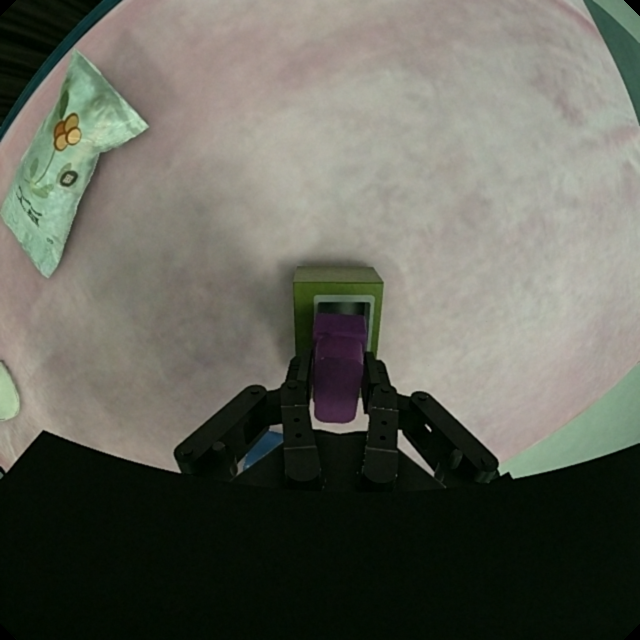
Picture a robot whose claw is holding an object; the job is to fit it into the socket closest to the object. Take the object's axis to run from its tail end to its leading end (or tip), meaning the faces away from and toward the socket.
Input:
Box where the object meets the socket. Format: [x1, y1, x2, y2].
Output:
[260, 260, 420, 420]
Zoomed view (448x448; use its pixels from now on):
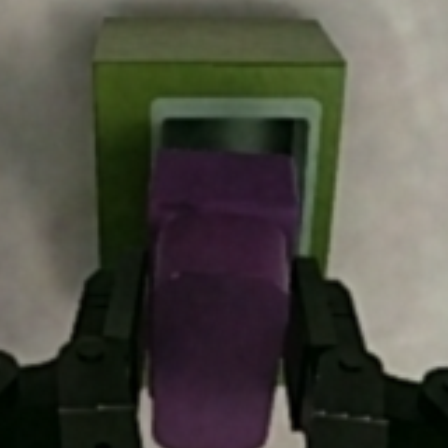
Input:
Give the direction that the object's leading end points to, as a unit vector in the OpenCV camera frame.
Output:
[0.05, -0.56, 0.82]
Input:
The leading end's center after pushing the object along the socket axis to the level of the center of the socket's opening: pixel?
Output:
(214, 244)
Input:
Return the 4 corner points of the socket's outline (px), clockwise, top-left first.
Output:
(161, 116), (310, 117), (290, 349), (160, 350)
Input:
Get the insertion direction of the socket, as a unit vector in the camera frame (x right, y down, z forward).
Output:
[-0.01, -0.41, 0.91]
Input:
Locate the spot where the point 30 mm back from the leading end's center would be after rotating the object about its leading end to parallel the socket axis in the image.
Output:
(225, 333)
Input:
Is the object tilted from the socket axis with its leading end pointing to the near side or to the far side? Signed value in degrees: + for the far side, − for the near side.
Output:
-9.2
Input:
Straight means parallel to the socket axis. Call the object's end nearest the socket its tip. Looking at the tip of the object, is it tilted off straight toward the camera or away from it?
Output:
Toward
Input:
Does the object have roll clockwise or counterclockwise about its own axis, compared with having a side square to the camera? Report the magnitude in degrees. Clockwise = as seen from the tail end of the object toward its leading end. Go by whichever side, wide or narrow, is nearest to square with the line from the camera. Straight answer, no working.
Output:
Clockwise, 2.5°
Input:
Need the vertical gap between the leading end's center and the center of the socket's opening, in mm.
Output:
7.7 mm
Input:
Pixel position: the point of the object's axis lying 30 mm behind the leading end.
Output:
(215, 351)
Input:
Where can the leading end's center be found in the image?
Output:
(216, 260)
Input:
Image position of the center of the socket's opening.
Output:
(231, 242)
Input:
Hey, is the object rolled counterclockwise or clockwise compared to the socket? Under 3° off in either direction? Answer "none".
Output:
none
